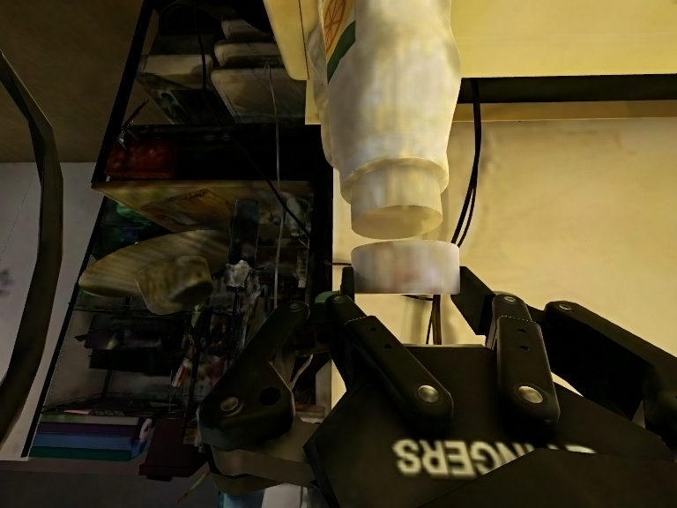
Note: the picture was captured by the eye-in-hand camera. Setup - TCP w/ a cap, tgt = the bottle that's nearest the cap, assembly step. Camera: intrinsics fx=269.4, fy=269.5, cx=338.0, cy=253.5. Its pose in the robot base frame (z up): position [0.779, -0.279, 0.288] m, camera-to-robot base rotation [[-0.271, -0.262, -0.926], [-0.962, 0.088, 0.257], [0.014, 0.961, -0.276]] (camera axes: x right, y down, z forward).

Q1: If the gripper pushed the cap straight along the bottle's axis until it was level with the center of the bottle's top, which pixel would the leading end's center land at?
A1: [400, 224]
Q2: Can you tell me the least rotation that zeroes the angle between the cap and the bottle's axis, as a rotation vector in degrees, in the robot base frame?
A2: [3, 7, 0]
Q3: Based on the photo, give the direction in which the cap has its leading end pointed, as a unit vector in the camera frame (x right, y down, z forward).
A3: [0.00, -0.99, 0.15]
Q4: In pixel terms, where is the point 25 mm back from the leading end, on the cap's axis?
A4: [403, 291]
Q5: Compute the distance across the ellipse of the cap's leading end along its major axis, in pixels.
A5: 107 px
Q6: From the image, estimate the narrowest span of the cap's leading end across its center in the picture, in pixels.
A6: 17 px
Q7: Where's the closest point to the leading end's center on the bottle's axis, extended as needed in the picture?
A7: [397, 249]
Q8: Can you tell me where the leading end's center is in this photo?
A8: [402, 249]
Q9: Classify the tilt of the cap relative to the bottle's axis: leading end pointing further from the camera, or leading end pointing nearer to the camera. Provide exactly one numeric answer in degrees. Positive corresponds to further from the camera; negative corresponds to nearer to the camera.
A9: -7
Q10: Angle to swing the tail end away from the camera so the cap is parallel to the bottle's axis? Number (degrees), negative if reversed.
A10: -7
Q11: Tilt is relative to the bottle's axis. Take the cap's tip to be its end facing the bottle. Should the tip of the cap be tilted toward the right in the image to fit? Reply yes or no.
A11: no
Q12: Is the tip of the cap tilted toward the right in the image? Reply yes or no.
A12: yes
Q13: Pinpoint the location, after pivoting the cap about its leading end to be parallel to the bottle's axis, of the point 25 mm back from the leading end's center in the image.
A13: [405, 291]
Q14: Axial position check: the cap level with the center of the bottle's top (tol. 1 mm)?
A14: No
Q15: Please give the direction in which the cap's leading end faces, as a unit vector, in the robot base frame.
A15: [0.12, -0.05, -0.99]
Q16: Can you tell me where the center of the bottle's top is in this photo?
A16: [395, 225]
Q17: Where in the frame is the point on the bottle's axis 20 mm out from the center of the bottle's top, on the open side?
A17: [398, 256]
